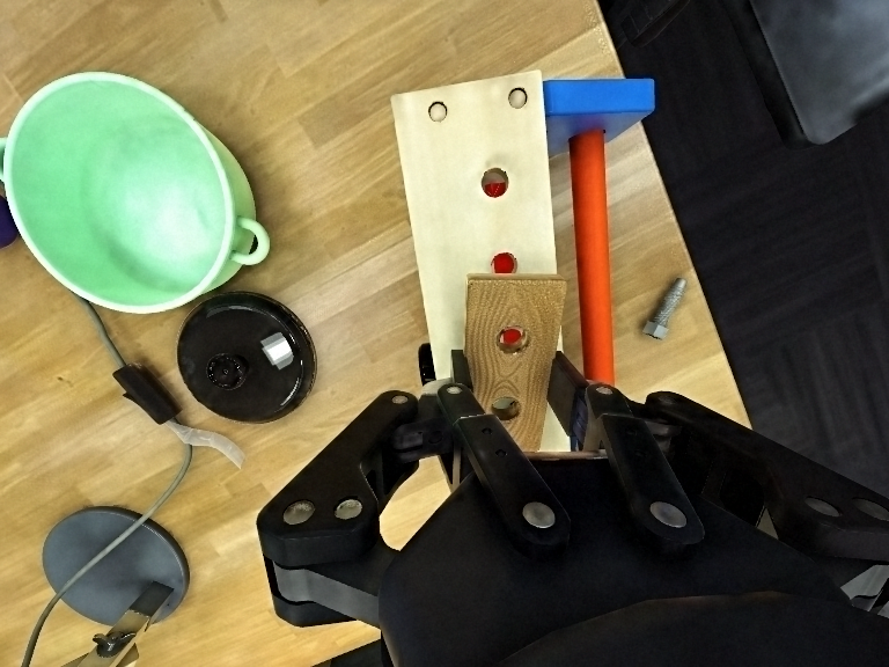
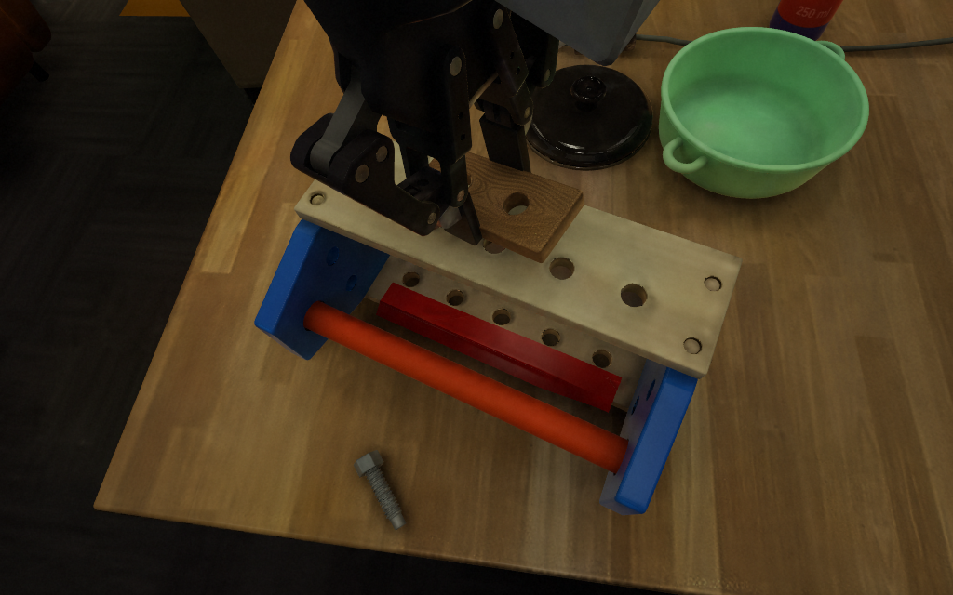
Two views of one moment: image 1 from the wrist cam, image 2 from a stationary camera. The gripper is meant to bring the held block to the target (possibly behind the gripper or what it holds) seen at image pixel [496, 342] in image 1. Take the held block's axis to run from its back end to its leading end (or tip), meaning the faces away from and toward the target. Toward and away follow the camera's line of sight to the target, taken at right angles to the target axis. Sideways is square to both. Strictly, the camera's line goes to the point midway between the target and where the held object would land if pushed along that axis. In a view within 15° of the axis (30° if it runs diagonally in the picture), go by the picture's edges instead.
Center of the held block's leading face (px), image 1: (504, 364)
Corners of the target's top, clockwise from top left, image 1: (388, 94), (542, 66), (578, 531), (462, 544)
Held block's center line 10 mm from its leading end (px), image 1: (508, 376)
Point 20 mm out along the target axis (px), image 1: (501, 352)
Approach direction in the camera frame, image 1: [0.02, -0.22, 0.98]
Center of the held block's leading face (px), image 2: (492, 205)
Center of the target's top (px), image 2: (502, 231)
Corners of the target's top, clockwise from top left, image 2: (352, 125), (744, 257), (707, 376), (291, 208)
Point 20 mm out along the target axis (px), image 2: (501, 211)
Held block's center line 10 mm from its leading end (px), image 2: (487, 192)
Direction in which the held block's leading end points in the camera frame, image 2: [0.27, 0.48, 0.83]
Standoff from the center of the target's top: 23 mm
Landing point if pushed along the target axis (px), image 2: (494, 228)
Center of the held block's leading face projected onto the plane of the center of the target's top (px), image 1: (497, 351)
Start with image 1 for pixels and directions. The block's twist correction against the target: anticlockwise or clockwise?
The twist correction is anticlockwise.
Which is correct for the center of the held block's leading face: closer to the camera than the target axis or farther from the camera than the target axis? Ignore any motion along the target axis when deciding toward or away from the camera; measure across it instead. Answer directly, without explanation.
Farther
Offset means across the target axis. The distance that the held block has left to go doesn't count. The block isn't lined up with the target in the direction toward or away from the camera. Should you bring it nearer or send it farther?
Nearer
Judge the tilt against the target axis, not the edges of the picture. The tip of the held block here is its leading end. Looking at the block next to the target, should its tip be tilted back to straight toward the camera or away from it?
Its tip should be tilted back away from the camera.
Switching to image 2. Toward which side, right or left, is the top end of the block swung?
left
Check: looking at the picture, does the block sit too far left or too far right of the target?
Too far left
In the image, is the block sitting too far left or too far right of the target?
Left
